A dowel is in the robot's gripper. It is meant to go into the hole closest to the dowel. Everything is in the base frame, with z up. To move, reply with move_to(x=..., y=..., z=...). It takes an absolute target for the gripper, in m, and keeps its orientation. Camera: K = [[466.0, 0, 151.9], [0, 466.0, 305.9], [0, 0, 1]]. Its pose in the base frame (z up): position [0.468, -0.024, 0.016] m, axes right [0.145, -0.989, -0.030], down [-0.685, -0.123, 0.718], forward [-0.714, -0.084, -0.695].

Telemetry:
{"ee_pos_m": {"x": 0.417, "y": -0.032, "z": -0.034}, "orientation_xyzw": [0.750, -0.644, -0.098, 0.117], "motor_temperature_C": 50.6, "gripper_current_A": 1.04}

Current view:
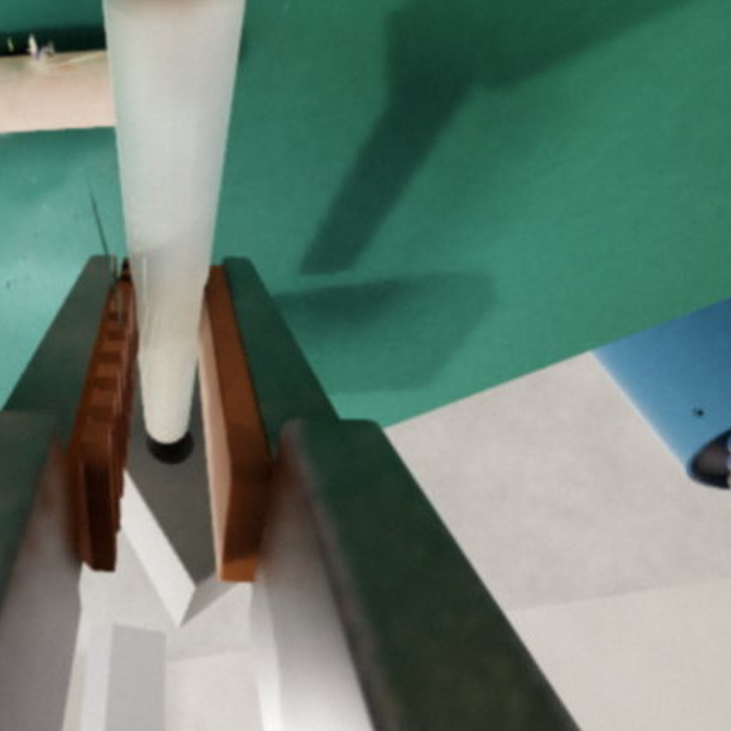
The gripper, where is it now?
{"x": 0.417, "y": -0.032, "z": -0.034}

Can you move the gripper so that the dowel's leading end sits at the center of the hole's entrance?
move_to(x=0.408, y=-0.035, z=-0.034)
